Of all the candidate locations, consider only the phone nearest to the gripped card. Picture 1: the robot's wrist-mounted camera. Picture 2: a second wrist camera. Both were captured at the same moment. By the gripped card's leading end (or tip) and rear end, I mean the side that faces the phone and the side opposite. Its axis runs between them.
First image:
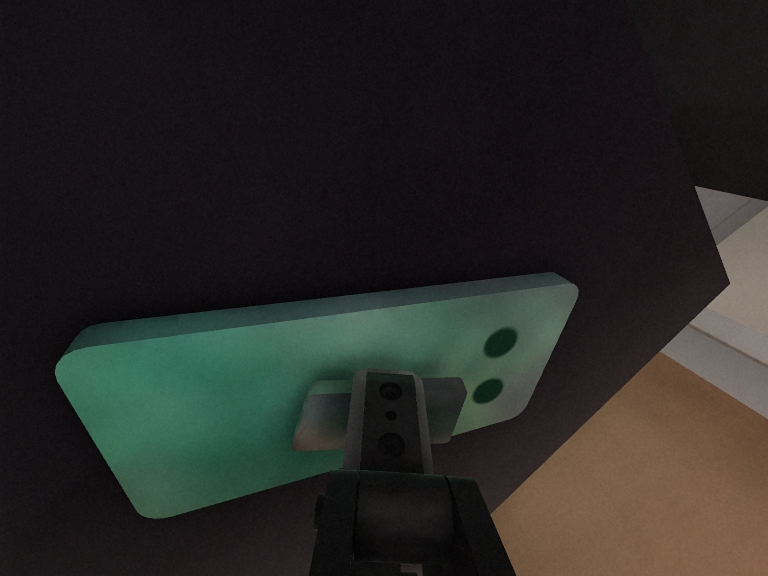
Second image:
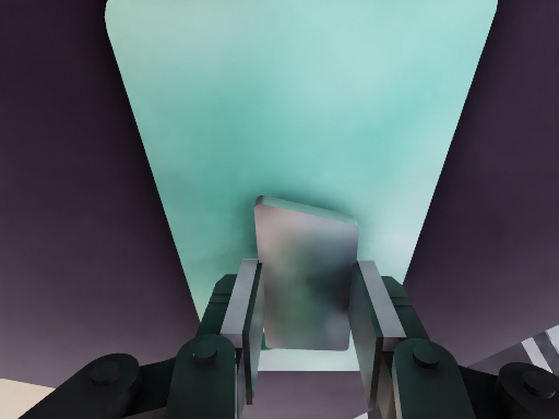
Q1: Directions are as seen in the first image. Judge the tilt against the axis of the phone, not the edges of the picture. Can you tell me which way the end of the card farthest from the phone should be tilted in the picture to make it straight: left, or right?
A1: Right

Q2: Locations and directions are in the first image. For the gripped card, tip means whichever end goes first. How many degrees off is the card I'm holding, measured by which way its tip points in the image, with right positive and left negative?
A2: 13°

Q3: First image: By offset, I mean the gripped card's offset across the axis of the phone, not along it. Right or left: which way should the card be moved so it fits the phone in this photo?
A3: right

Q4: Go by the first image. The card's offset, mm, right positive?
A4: -2.8 mm

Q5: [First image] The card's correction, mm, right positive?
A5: 2.8 mm

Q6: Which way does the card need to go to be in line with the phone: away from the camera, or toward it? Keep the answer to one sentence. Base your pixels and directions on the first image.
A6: It needs to go away from the camera.

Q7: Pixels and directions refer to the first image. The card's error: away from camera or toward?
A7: Toward the camera.

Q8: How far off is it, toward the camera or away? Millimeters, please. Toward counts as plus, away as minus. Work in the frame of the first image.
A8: +4.4 mm
